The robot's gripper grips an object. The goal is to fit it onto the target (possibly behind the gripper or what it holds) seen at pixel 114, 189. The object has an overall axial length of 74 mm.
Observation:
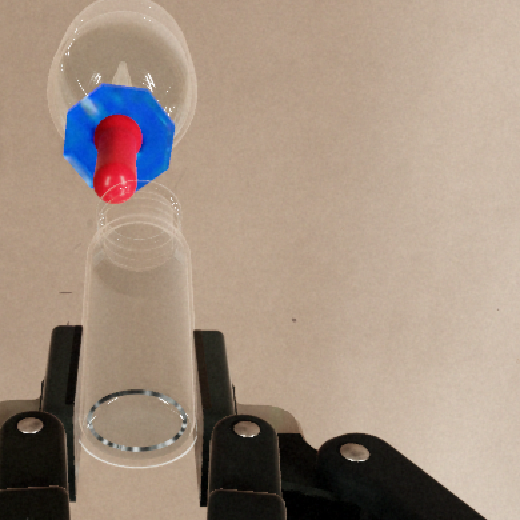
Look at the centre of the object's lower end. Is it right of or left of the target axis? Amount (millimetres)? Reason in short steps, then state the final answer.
Leading end at (139, 212), target at (114, 189)
Gap along the axis ≈ 11.1 mm
Pushed straight on, it lands at (139, 195)
Its miss has a component of 25.0 px right
Scale that way ≈ 3.52 px/mm
Offset = 25.0 / 3.52 = 7.1 mm
Final answer: 7.1 mm right
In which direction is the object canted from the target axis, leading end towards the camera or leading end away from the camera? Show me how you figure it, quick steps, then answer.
If it were straight, the object would be seen about 25° from end-on
It's seen about 39° from end-on
Its rear end leans 39 - 25 = 14° away from the camera, so its leading end points towards the camera
Final answer: towards
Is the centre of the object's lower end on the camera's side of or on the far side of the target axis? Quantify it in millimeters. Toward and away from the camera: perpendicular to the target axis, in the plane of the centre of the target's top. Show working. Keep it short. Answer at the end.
Leading end at (139, 212), target at (114, 189)
Gap along the axis ≈ 11.1 mm
Pushed straight on, it lands at (139, 195)
Its miss has a component of 5.1 px away from the camera
Scale that way ≈ 3.25 px/mm
Offset = 5.1 / 3.25 = 1.6 mm
Final answer: 1.6 mm to the far side
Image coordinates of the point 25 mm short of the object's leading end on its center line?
(138, 275)
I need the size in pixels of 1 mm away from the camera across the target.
3.3
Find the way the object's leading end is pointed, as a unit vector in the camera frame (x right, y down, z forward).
[0.02, -0.70, 0.71]
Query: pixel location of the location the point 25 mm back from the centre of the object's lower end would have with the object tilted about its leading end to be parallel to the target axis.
(139, 255)
